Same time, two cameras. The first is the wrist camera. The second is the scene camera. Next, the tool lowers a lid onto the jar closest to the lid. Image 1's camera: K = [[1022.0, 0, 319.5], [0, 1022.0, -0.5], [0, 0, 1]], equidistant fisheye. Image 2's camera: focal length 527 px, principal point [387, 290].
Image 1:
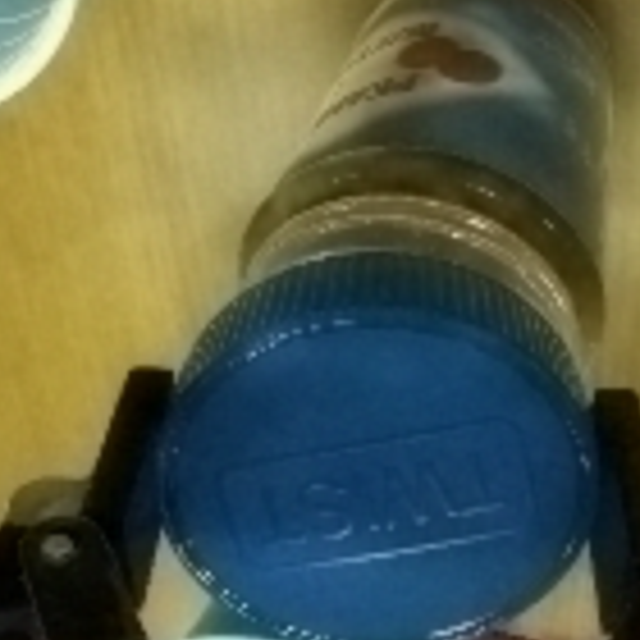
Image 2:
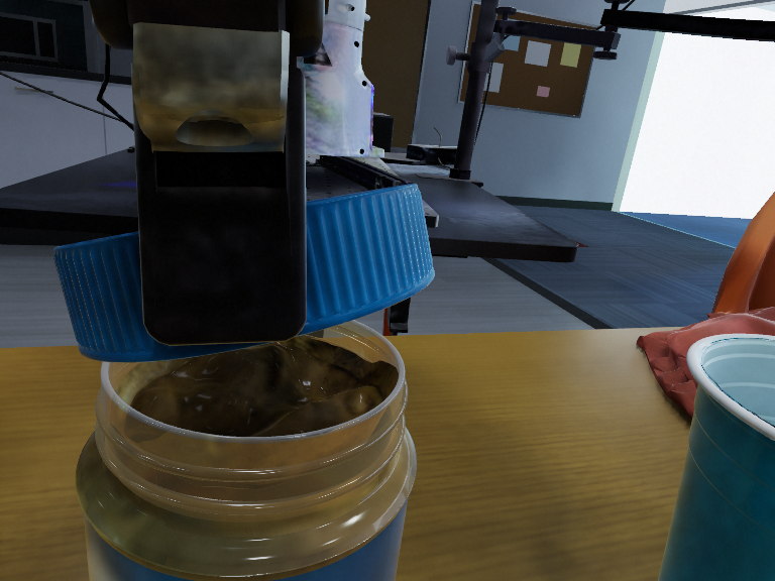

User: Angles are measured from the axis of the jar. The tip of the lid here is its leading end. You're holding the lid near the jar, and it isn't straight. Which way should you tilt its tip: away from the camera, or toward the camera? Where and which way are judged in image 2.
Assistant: away
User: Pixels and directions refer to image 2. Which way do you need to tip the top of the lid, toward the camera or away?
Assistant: toward
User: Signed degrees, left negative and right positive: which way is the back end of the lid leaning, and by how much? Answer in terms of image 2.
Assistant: -15°
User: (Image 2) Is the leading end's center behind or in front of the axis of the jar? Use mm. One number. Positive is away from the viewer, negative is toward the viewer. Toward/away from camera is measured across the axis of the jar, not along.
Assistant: 0.6
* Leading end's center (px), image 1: [378, 438]
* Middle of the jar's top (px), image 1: [391, 388]
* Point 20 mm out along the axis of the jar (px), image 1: [364, 468]
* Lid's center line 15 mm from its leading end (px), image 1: [376, 488]
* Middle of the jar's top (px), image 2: [263, 353]
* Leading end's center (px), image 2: [268, 301]
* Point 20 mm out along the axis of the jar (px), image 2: [267, 268]
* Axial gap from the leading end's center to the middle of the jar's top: 12.3 mm
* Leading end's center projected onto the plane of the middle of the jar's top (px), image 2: [265, 352]
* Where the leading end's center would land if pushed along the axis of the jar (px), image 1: [394, 390]
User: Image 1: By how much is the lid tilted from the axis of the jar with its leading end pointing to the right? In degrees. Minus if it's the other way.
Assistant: -8
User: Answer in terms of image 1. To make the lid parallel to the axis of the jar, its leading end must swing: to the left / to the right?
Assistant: Right
